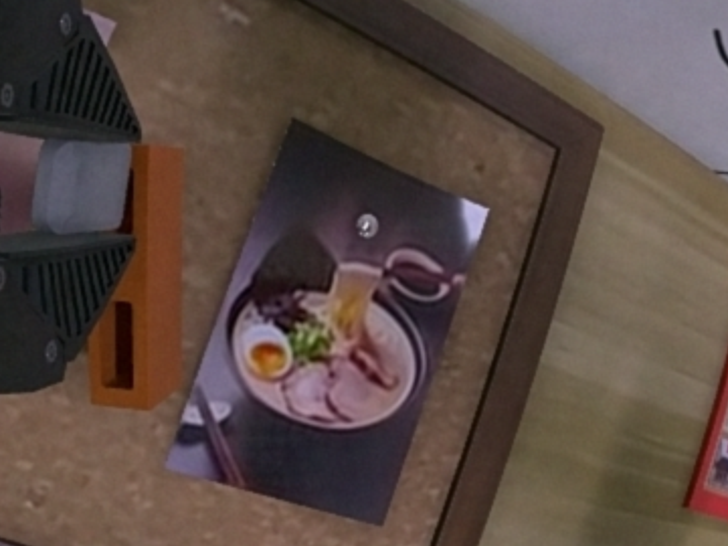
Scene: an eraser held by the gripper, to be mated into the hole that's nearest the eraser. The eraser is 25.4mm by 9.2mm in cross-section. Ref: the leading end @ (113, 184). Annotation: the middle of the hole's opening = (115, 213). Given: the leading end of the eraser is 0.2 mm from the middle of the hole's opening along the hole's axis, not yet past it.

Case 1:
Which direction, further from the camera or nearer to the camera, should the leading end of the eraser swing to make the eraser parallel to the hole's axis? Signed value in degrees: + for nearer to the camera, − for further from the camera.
+0.7
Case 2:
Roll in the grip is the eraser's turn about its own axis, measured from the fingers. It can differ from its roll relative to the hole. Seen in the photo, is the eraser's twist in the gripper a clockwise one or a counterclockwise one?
It's a clockwise twist.
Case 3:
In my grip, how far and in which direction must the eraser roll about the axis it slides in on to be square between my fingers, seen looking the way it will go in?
6.8° counterclockwise
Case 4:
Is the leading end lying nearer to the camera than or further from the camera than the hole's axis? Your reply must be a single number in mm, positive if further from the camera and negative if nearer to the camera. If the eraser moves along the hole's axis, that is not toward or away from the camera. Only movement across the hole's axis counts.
0
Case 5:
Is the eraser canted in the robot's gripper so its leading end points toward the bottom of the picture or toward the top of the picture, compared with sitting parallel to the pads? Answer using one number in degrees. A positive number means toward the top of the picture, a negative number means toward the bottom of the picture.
+1.6
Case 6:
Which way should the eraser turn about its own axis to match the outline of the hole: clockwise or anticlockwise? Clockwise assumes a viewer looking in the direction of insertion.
anticlockwise
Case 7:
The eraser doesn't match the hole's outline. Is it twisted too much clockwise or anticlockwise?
clockwise
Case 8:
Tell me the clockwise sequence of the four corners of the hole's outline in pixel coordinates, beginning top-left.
(100, 167), (134, 168), (132, 260), (98, 258)
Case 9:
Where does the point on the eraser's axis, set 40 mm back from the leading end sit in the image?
(53, 186)
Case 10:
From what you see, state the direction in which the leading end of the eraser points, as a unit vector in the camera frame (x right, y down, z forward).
[0.06, -0.03, 1.00]
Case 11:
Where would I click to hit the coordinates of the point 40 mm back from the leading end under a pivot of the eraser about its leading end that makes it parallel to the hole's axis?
(51, 184)
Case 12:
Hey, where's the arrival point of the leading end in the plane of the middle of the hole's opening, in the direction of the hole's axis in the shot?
(114, 184)
